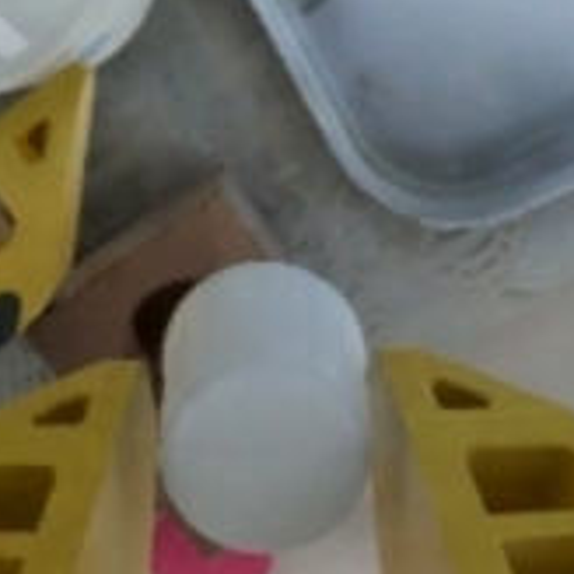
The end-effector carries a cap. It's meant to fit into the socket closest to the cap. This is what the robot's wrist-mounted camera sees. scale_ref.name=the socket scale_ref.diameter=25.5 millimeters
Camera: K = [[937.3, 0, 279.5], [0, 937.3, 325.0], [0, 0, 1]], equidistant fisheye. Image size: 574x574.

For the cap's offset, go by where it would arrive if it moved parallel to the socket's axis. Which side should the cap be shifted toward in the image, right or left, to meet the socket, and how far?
Left, 10 mm
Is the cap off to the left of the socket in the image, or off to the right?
It's off to the right.
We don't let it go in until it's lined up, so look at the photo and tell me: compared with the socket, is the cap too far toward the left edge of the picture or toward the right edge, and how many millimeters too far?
Toward the right edge, 10 mm
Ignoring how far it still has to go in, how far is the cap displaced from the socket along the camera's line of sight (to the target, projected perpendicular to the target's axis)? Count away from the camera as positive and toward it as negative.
-14 mm
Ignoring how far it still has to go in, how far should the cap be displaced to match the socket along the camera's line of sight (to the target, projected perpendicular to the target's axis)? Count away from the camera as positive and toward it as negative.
+14 mm
